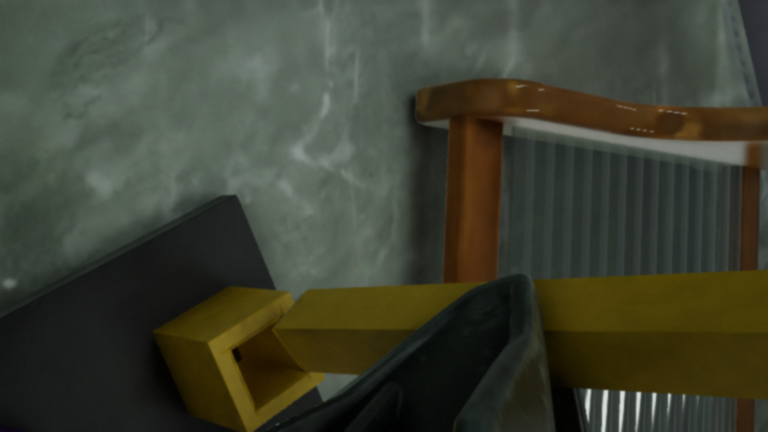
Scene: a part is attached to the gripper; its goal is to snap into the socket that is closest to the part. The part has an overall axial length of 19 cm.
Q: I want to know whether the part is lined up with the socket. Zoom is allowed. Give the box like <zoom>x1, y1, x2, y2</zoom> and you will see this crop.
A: <zoom>200, 192, 440, 432</zoom>
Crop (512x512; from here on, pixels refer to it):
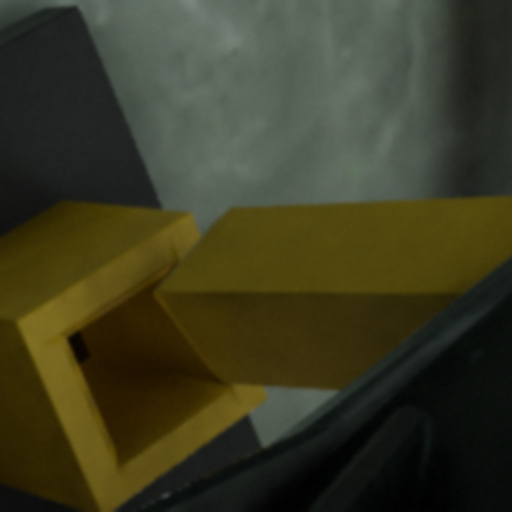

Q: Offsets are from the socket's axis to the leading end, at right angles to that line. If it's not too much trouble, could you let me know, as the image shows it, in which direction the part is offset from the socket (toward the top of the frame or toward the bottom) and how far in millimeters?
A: Toward the top of the frame, 8.7 mm

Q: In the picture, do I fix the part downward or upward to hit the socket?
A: Fix it downward in the picture.

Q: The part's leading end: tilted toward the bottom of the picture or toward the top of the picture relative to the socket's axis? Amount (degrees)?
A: down, 5°

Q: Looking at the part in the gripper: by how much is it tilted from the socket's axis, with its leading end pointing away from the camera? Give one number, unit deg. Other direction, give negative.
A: -3

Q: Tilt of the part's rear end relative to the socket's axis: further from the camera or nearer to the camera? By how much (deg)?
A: further, 3°

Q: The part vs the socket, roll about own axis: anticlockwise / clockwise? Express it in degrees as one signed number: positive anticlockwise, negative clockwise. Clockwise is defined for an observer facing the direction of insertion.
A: 14

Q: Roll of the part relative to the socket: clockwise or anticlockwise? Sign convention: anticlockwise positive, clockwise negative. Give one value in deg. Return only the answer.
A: 14
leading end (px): (213, 295)
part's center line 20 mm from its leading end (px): (331, 296)
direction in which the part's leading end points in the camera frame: [-0.69, 0.08, 0.72]
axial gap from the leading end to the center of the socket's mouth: 12.2 mm
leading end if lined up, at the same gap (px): (207, 374)
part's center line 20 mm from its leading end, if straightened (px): (321, 311)
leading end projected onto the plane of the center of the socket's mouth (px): (154, 286)
